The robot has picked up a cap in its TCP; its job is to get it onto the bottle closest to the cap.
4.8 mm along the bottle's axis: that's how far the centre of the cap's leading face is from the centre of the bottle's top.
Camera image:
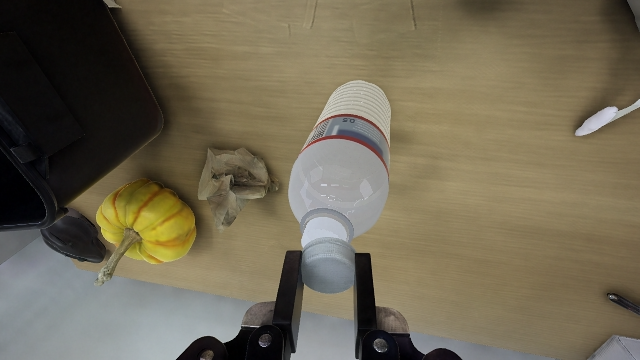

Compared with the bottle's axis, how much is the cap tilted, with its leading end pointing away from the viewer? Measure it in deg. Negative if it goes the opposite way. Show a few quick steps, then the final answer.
If it were straight, the cap would be seen about 49° from end-on
It's seen about 47° from end-on
Its rear end leans 49 - 47 = 2° toward the viewer, so its leading end points away from the viewer
So: 2
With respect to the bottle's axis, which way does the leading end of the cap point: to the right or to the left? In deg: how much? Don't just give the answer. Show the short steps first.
Leading end at (329, 257)
10 mm back along its center line: (328, 274)
If it were straight, that would be at (325, 274)
The difference has a component of 2.7 px to the right
At about 2.16 px/mm, that's 2.7 / 2.16 = 1.2 mm
Its rear end leans asin(1.2 / 10) = 7° that way, so its leading end points to the left
So: 7° left
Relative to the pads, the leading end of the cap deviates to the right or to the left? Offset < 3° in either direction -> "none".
none
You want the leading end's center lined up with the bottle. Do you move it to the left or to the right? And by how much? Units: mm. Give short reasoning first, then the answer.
Leading end at (329, 257), bottle at (322, 245)
Gap along the axis ≈ 4.8 mm
Pushed straight on, it lands at (330, 250)
Its miss has a component of 9.4 px to the right
Scale that way ≈ 1.99 px/mm
Offset = 9.4 / 1.99 = 4.7 mm
So: 4.7 mm left
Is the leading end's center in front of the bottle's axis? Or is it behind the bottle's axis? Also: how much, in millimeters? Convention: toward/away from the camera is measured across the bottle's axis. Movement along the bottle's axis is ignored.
1.9 mm behind
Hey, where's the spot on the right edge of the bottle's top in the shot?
(344, 251)
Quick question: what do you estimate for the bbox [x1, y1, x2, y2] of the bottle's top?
[301, 229, 344, 260]
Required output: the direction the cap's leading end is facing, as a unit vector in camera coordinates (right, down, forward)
[0.07, -0.54, 0.84]
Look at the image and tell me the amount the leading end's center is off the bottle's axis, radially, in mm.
5.1
